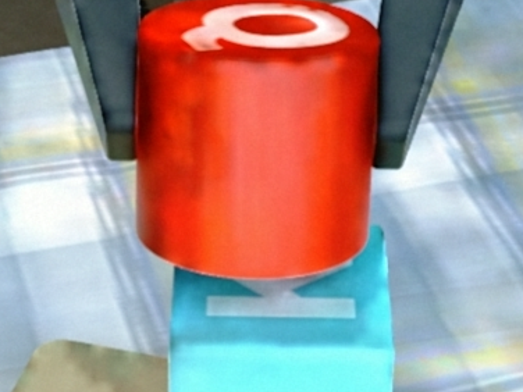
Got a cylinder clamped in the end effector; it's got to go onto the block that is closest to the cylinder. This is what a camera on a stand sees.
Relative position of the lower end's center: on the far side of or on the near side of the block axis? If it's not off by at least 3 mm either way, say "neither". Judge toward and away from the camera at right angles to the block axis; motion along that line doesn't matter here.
neither
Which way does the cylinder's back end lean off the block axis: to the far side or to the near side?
Far side
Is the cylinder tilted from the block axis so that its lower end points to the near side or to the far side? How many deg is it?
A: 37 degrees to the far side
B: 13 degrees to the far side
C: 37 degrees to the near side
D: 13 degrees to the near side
D
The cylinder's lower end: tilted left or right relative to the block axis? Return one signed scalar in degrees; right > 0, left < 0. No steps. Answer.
-1
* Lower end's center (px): (251, 234)
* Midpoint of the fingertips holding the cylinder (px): (268, 155)
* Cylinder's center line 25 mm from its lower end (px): (257, 52)
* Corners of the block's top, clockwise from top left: (174, 218), (384, 221), (396, 354), (167, 350)
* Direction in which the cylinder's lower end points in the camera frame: [-0.02, 0.93, 0.38]
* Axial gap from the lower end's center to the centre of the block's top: 8 mm
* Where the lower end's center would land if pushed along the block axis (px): (250, 283)
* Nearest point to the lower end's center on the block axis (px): (281, 234)
